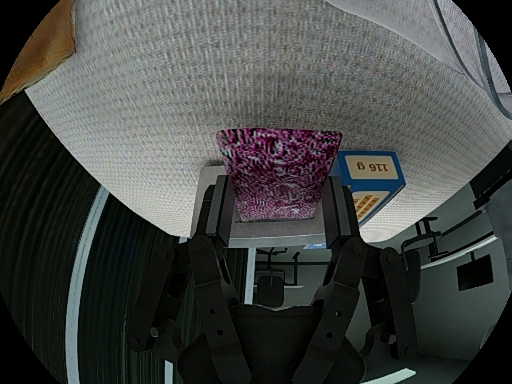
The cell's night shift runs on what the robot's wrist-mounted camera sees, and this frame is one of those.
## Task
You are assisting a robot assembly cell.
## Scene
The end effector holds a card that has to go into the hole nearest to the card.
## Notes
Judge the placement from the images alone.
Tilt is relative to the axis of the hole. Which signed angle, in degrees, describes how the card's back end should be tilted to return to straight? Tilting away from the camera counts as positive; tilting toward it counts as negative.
-3°
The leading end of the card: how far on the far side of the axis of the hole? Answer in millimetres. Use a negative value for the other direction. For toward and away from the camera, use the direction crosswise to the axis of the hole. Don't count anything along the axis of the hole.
0
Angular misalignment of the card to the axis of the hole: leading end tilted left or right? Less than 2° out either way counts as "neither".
neither
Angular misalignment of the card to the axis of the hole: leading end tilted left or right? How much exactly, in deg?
0°
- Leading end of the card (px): [277, 219]
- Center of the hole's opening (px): [275, 219]
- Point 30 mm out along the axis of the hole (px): [275, 202]
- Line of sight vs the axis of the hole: 22°
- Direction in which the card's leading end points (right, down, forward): [0.08, 0.55, 0.83]
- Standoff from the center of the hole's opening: 2 mm
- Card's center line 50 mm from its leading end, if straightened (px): [278, 185]
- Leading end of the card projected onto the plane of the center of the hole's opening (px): [277, 219]
